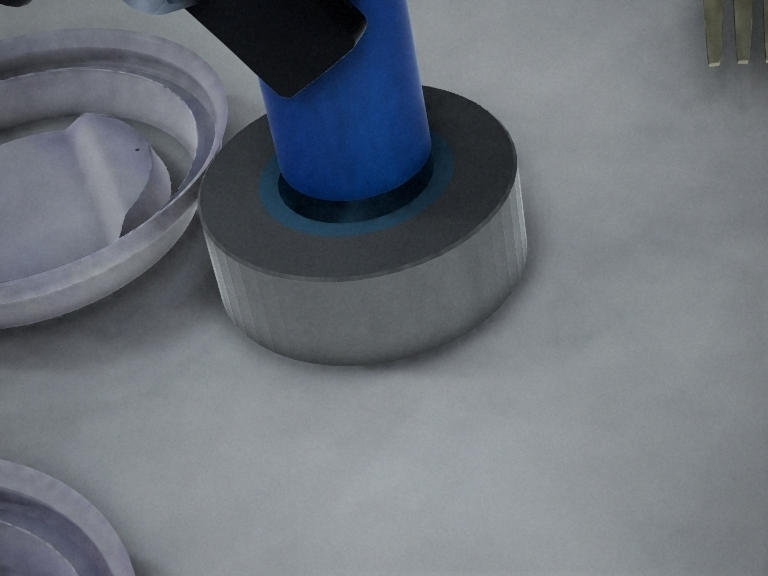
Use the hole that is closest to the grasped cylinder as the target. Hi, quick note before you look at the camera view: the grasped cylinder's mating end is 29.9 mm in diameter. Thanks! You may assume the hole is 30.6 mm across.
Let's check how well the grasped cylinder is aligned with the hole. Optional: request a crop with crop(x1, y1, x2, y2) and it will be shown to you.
crop(200, 20, 470, 290)
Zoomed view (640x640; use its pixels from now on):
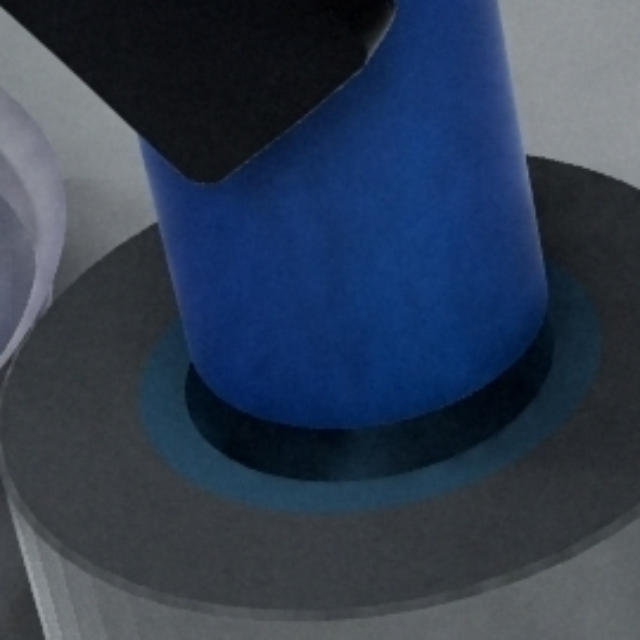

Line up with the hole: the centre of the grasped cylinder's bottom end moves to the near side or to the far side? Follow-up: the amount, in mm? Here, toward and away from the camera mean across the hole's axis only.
3.0 mm to the near side

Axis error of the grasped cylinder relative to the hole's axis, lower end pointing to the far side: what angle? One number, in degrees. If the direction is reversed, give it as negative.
0

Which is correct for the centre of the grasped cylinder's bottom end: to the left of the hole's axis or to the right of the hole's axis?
Right

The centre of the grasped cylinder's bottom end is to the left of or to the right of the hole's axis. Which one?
Right

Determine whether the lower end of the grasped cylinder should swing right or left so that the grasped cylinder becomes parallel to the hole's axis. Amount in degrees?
0°

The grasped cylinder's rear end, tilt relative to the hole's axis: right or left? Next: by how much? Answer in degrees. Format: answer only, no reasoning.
0°

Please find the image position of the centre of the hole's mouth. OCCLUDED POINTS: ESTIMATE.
(369, 364)

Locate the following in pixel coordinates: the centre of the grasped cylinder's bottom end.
(368, 320)

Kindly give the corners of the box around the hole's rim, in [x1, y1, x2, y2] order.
[185, 253, 553, 482]

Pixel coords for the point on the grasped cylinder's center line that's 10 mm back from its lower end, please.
(349, 219)

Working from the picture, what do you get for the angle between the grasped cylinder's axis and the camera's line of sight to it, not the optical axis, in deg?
55

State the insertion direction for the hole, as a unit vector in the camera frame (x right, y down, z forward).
[0.14, 0.75, 0.65]

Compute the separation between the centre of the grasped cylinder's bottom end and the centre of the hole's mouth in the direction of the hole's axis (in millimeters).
2.2
